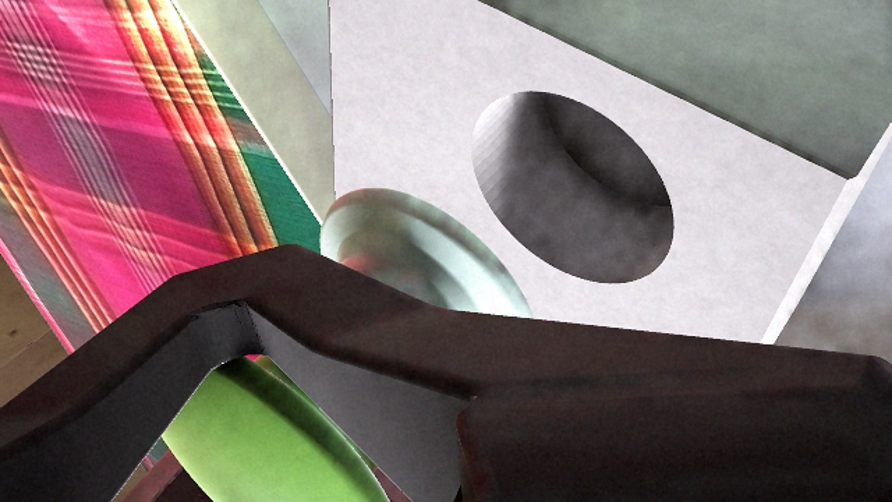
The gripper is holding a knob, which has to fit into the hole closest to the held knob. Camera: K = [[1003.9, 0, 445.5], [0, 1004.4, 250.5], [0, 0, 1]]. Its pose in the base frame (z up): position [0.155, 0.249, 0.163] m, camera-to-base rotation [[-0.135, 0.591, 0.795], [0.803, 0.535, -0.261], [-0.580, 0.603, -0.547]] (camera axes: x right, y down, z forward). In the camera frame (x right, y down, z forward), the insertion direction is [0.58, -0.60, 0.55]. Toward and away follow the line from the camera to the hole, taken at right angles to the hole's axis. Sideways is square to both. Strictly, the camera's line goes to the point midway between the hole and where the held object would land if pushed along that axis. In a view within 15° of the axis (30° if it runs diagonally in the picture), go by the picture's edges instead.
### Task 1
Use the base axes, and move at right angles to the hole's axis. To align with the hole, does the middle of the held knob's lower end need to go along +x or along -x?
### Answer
+x
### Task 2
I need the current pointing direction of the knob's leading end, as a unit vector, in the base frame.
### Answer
[0.00, -0.01, -1.00]
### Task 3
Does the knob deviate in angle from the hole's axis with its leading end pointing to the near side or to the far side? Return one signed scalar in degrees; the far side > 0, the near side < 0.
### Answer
0.4
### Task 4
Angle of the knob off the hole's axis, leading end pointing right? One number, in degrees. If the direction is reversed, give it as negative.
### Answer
-0.2
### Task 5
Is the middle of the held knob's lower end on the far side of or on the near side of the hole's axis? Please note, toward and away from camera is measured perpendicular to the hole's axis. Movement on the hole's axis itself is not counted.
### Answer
Near side
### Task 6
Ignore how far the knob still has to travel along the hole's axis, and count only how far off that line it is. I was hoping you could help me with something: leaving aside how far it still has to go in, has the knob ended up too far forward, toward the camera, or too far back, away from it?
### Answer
forward
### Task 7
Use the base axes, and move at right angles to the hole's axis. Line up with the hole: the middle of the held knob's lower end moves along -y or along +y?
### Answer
+y
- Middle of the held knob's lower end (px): [430, 291]
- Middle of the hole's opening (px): [567, 192]
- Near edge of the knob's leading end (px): [480, 233]
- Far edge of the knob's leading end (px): [390, 337]
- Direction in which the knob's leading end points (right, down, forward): [0.57, -0.60, 0.55]
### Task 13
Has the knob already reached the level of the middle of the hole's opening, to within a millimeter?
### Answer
No
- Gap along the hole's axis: 32 mm
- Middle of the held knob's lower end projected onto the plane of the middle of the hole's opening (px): [567, 145]
